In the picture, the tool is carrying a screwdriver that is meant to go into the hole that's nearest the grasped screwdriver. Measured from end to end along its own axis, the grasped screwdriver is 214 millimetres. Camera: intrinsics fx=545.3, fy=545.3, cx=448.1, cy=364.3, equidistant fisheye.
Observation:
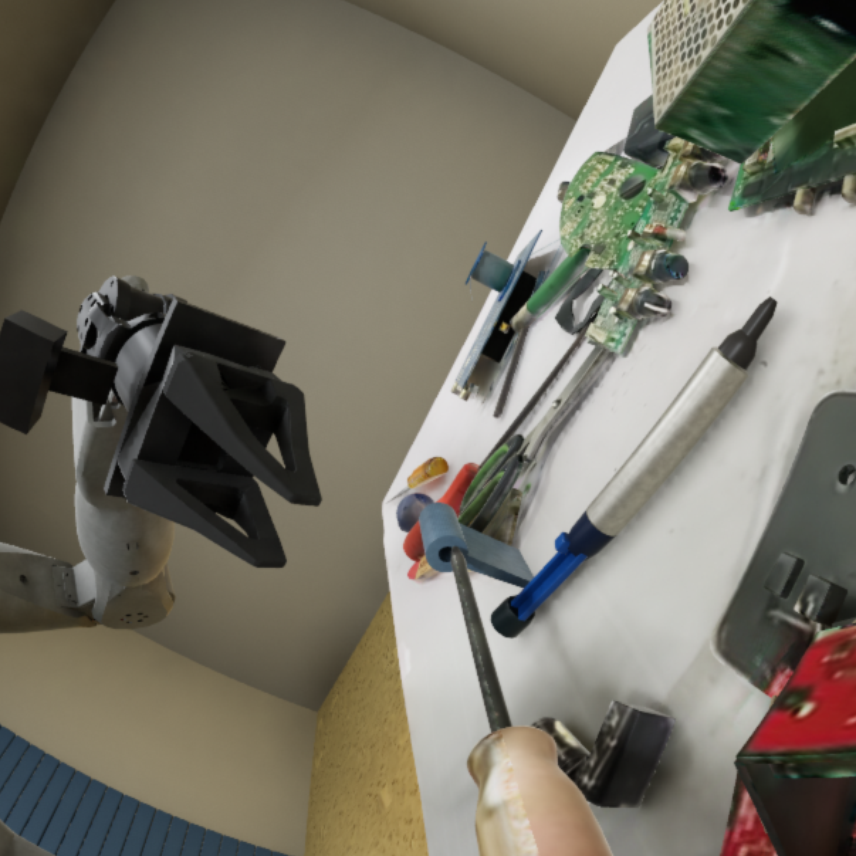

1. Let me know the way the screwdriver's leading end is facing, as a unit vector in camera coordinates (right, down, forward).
[-0.11, -0.12, 0.99]

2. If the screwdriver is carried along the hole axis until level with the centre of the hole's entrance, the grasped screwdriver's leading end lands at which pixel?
(454, 548)

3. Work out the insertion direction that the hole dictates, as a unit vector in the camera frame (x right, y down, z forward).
[-0.13, -0.13, 0.98]

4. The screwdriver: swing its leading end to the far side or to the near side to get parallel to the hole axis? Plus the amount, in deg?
near side, 1 degree

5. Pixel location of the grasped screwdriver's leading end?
(454, 548)

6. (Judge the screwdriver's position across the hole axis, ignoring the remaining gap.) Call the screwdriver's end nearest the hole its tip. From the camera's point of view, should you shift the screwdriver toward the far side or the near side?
The far side

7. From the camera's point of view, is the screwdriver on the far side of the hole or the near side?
The near side

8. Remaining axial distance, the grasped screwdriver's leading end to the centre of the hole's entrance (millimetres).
0 mm

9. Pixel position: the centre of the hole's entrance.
(447, 554)
